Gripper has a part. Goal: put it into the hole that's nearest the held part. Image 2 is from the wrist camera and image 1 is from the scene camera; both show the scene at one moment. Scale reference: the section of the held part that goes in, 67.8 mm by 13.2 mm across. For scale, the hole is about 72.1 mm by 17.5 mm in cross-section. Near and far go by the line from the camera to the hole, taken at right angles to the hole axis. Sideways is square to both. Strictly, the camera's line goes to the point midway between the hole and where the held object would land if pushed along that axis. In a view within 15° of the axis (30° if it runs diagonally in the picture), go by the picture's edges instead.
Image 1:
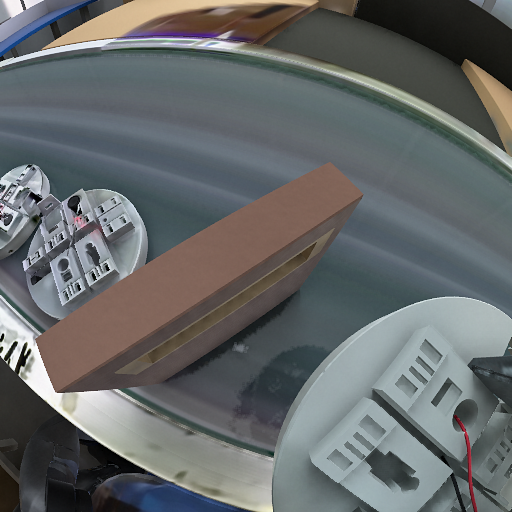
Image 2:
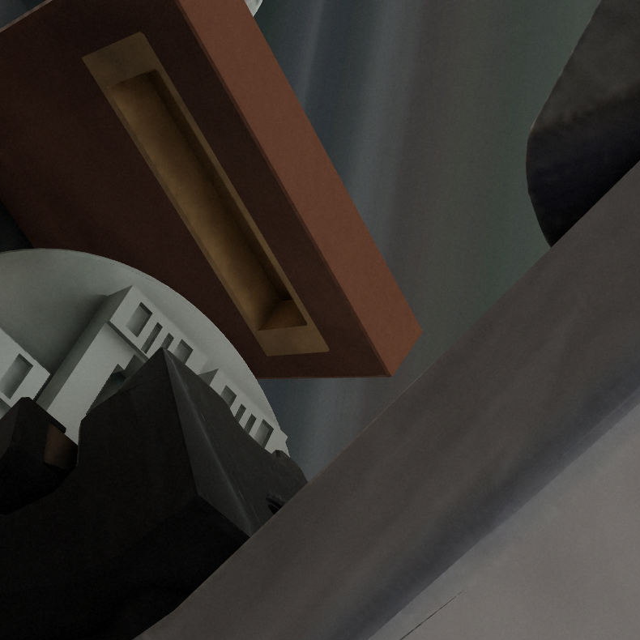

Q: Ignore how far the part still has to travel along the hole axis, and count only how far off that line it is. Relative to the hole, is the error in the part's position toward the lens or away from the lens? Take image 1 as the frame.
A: Toward the lens
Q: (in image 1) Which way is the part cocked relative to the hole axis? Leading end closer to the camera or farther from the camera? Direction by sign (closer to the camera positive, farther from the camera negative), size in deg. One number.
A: -4
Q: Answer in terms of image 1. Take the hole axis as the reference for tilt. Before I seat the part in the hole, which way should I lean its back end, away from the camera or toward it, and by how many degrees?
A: Away from the camera, by 4 degrees.
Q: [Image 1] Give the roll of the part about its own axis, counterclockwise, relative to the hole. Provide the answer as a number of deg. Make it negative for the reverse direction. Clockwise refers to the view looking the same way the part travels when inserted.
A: 8
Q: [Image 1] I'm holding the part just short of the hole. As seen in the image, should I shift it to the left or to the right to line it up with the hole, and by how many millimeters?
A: To the left, 13.1 mm
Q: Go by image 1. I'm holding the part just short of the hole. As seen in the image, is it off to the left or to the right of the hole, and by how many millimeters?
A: To the right, 13.1 mm
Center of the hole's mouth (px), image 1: (233, 305)
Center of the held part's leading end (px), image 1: (327, 359)
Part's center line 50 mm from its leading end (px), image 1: (432, 453)
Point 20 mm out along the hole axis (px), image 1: (268, 353)
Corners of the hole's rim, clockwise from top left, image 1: (135, 361), (318, 240), (306, 260), (152, 363)
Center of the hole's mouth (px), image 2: (210, 210)
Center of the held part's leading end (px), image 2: (194, 328)
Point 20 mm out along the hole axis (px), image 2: (161, 260)
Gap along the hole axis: 31.8 mm
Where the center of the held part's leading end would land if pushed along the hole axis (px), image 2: (271, 240)
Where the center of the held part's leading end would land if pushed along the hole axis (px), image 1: (261, 275)
